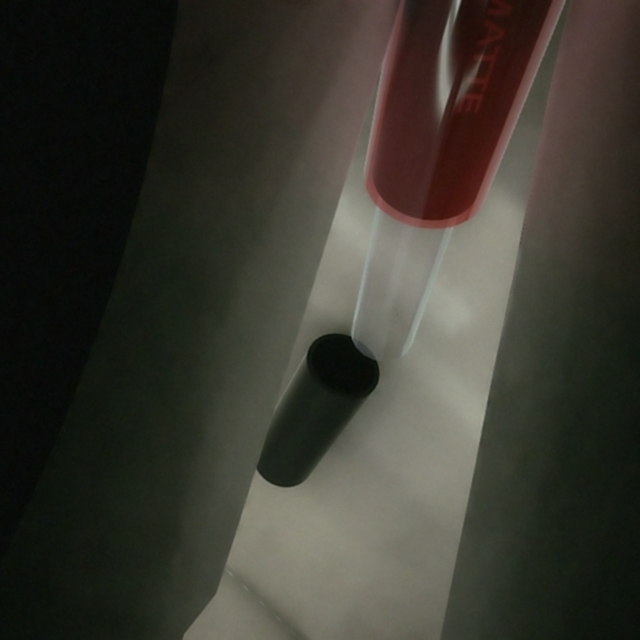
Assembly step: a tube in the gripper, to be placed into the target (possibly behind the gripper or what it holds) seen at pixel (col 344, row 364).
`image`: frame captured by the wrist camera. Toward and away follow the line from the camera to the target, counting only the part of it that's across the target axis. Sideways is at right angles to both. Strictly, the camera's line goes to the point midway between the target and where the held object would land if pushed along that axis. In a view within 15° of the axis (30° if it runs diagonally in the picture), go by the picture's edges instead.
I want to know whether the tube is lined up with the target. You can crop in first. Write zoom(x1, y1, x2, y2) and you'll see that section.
zoom(270, 140, 610, 480)
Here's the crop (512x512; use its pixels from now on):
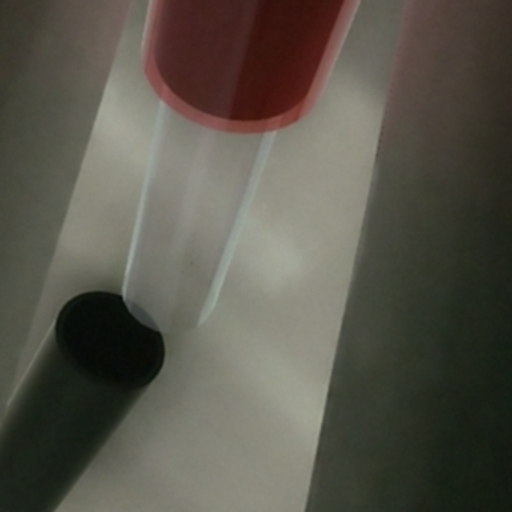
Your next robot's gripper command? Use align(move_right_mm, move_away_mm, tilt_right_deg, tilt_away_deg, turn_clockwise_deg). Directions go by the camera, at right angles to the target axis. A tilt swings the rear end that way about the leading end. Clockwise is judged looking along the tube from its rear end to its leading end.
align(-2.4, -2.5, 10, 12, 0)
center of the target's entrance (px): [111, 338]
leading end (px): [168, 292]
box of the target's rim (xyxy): [63, 296, 158, 382]
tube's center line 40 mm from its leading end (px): [246, 21]
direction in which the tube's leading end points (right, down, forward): [-0.07, 0.53, 0.84]
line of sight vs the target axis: 39.3 degrees
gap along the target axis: 8.9 mm
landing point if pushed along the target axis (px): [138, 336]
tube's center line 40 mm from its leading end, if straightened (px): [364, 8]
